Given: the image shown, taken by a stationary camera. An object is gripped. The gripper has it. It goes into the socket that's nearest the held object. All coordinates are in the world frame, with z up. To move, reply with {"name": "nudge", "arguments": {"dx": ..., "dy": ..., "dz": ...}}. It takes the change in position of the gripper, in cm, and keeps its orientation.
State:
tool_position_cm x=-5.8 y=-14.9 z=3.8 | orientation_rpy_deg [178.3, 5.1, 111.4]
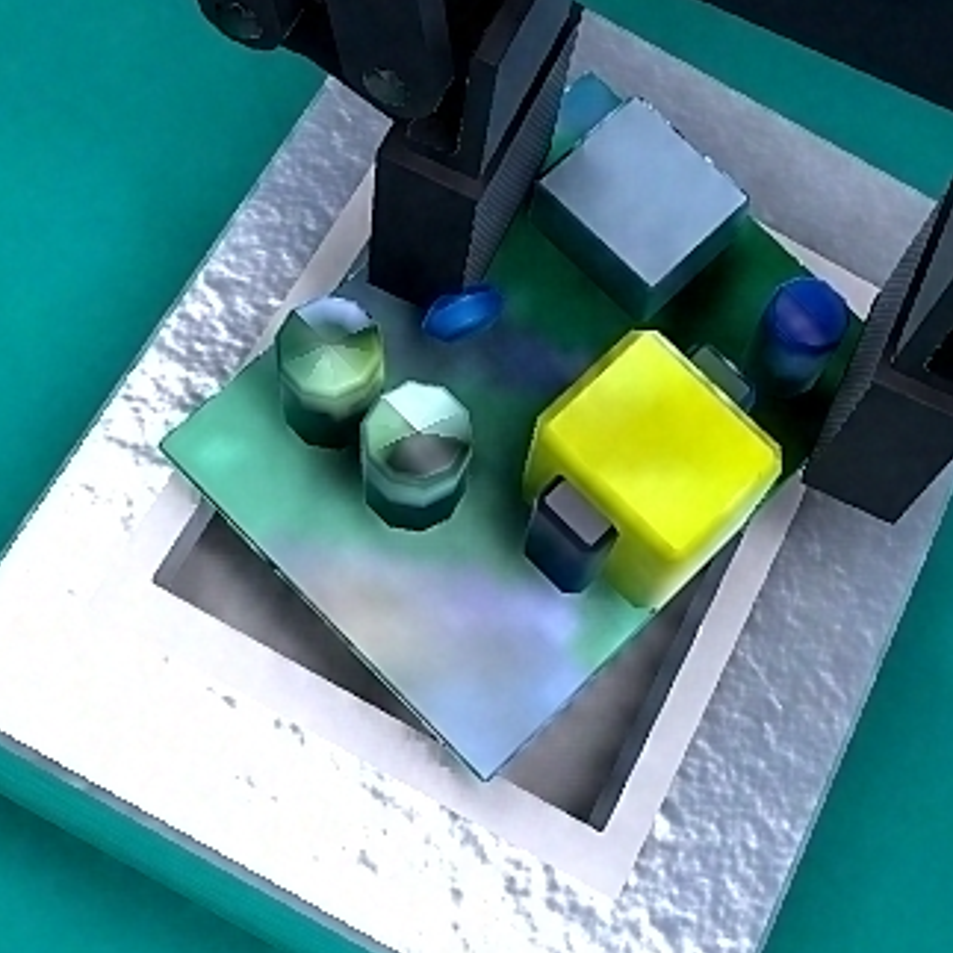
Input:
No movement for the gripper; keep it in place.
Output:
{"name": "nudge", "arguments": {"dx": 0.0, "dy": 0.0, "dz": 0.0}}
